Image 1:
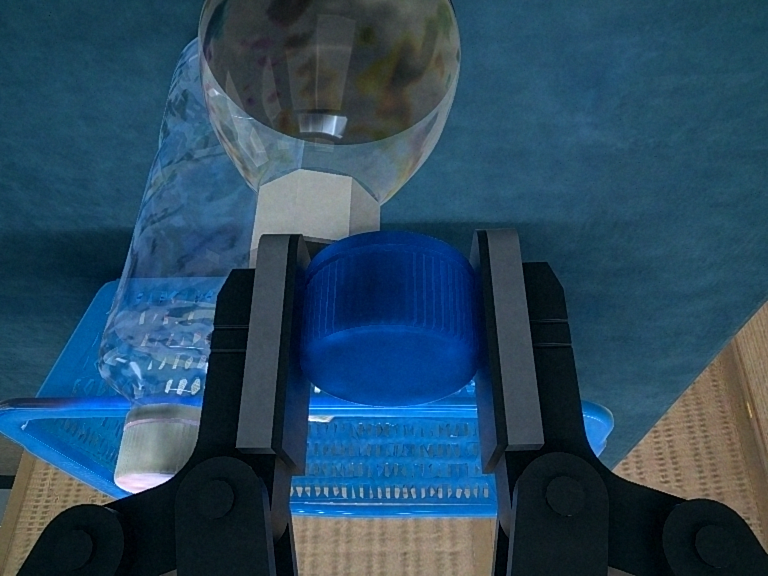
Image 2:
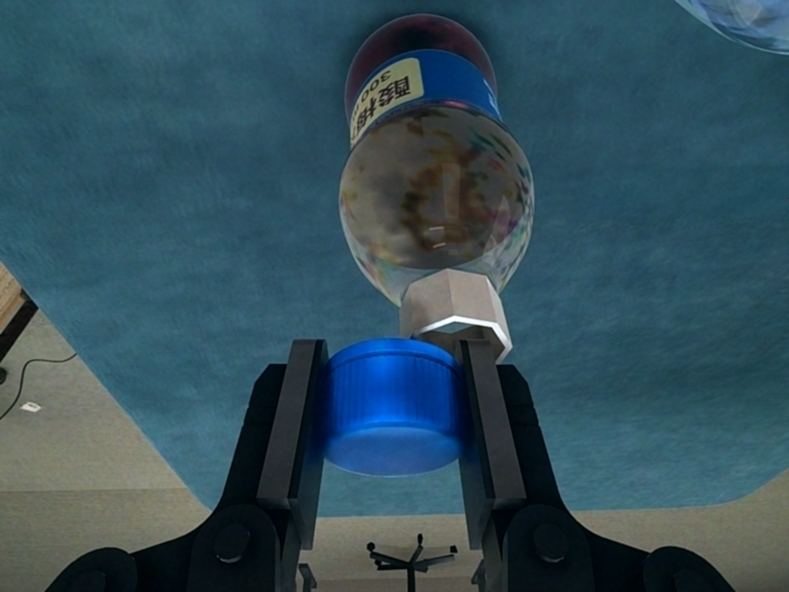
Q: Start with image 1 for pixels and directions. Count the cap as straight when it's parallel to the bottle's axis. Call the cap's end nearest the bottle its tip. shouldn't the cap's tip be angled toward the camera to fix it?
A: yes
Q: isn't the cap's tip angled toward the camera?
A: no
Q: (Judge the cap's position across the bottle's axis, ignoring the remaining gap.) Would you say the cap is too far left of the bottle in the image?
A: No
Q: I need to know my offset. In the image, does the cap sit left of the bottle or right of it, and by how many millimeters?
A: Right of it, 14.4 mm
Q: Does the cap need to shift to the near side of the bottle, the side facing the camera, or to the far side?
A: far
